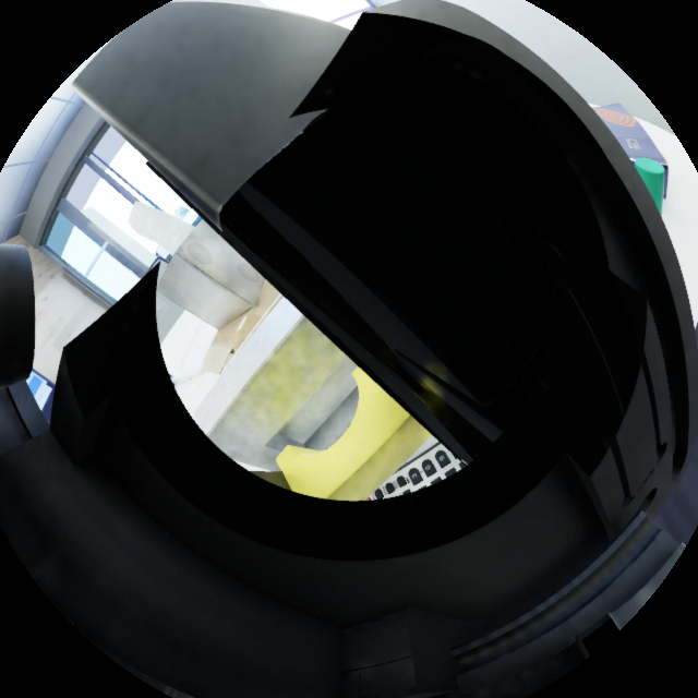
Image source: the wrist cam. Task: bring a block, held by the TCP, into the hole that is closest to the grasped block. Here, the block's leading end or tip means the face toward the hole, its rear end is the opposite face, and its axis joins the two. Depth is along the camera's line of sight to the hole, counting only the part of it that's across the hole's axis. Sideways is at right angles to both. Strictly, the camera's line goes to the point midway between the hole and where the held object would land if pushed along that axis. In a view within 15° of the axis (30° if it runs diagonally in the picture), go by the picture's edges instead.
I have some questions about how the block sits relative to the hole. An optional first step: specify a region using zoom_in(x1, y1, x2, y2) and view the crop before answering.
zoom_in(210, 280, 470, 540)
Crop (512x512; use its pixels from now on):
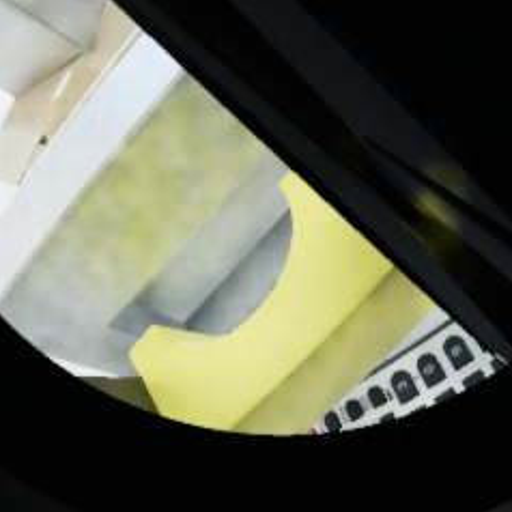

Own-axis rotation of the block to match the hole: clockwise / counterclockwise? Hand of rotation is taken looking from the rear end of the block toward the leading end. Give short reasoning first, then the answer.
Across its leading end, its midline runs from [175, 359] to [344, 169]
Matched to the hole, that would run from [168, 357] to [349, 173]
So it's rolled about 4° counterclockwise
Final answer: Clockwise

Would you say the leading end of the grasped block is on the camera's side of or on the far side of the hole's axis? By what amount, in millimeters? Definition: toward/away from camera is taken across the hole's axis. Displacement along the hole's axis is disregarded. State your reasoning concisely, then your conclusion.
Leading end at [254, 272], hole at [241, 254]
Gap along the axis ≈ 6.5 mm
Pushed straight in, it lands at [241, 254]
Its miss has a component of 0.3 px towards the camera
Scale that way ≈ 2.95 px/mm
Offset = 0.3 / 2.95 = 0.1 mm
Final answer: Camera's side, 0.1 mm

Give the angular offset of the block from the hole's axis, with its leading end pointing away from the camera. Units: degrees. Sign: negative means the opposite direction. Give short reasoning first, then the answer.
Leading end at [254, 272]
20 mm back along its center line: [304, 340]
If it were straight, that would be at [302, 336]
The difference has a component of 4.9 px away from the camera
At about 2.56 px/mm, that's 4.9 / 2.56 = 1.9 mm
Its rear end leans asin(1.9 / 20) = 5° that way, so its leading end points towards the camera
Final answer: -5

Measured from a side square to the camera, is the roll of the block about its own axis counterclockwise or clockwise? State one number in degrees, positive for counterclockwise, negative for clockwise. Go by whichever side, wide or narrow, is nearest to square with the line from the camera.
22

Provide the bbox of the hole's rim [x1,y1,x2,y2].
[106, 114, 366, 357]

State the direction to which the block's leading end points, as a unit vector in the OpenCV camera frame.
[-0.51, -0.52, 0.69]

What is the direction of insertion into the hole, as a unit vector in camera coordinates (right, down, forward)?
[-0.48, -0.45, 0.75]

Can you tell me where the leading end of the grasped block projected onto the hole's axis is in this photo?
[255, 272]

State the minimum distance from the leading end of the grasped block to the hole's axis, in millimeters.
0.2 mm
